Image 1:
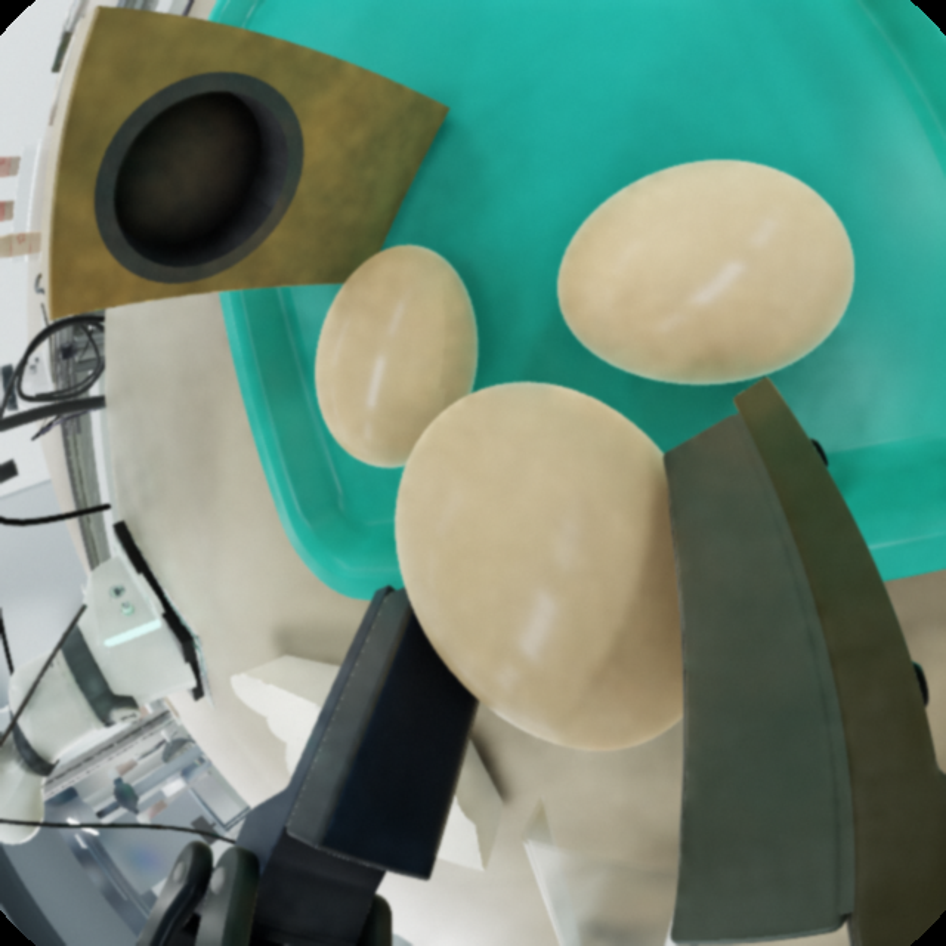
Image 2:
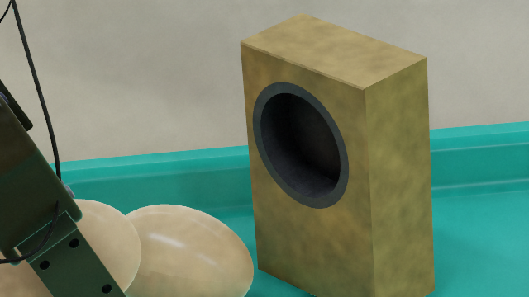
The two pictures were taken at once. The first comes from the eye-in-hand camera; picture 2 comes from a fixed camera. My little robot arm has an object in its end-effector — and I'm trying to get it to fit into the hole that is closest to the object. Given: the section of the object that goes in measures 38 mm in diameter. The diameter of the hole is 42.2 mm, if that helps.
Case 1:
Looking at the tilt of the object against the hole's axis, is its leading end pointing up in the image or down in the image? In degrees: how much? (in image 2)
down, 9 degrees
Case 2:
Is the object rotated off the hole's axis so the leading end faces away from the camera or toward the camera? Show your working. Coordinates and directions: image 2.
If it were straight, the object would be seen about 58° from end-on
It's seen about 77° from end-on
Its tail end leans 77 - 58 = 19° away from the camera, so its leading end points toward the camera
=> toward
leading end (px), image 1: (457, 402)
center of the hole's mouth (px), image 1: (205, 182)
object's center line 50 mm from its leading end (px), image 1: (627, 676)
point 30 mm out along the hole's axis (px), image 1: (261, 226)
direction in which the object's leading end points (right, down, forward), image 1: [-0.53, -0.84, -0.04]
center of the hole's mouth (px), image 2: (299, 145)
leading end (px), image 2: (137, 237)
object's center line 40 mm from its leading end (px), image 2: (31, 271)
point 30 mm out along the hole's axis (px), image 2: (241, 175)
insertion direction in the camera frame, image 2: [0.72, -0.37, 0.59]
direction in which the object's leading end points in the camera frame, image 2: [0.91, -0.29, 0.30]
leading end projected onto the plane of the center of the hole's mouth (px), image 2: (290, 158)
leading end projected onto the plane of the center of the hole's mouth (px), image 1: (227, 205)
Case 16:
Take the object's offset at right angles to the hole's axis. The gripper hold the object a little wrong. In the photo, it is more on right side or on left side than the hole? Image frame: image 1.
Right side
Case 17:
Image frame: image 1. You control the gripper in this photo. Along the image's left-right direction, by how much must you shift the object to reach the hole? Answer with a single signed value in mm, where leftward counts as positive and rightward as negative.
+2.0 mm
